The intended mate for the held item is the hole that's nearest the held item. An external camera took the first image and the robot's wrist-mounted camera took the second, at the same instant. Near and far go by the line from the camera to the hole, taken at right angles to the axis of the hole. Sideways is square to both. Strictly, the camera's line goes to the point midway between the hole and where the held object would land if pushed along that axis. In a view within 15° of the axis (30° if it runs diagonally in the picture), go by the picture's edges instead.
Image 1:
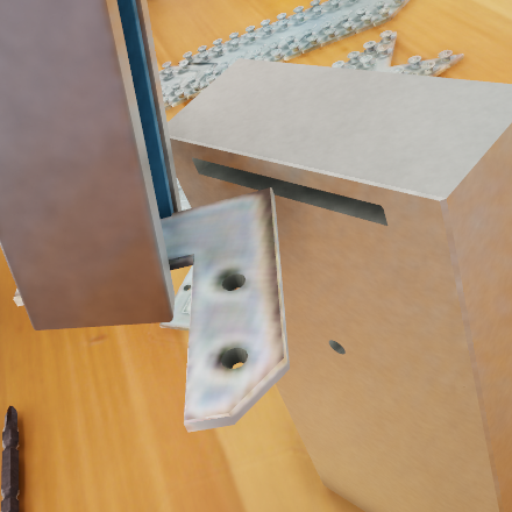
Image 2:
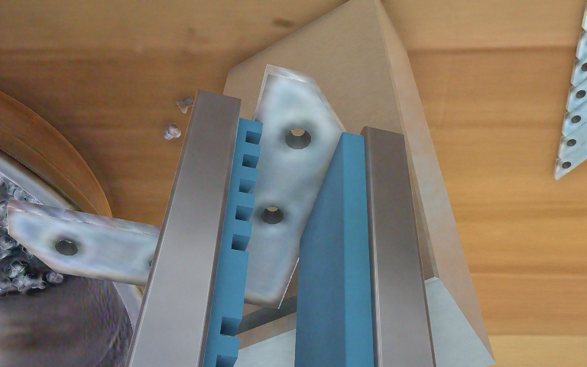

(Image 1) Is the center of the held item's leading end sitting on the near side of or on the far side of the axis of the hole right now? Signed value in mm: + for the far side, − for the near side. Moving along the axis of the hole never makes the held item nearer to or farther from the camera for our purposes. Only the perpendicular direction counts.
0
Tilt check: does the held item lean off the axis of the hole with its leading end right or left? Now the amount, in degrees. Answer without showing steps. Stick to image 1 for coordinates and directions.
Right, 4°
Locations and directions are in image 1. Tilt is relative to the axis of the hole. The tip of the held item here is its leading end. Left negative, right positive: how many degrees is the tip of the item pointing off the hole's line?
4°
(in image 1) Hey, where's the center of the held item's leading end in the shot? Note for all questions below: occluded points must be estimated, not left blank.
(273, 191)
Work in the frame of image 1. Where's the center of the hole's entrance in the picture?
(278, 187)
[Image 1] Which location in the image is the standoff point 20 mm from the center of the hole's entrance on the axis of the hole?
(198, 267)
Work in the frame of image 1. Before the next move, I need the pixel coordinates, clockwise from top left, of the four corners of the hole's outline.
(191, 157), (382, 205), (388, 226), (198, 173)
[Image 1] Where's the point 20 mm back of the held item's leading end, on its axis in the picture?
(188, 265)
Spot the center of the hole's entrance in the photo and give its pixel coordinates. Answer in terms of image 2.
(281, 309)
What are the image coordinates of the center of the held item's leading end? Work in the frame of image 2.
(279, 305)
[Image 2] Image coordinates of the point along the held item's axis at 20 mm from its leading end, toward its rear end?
(214, 236)
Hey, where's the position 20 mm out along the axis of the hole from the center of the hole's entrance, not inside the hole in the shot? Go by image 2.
(214, 237)
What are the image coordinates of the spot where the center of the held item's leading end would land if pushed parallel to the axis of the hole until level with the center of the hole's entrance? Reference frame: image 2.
(282, 309)
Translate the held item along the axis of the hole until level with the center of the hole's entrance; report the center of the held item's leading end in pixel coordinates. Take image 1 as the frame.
(277, 187)
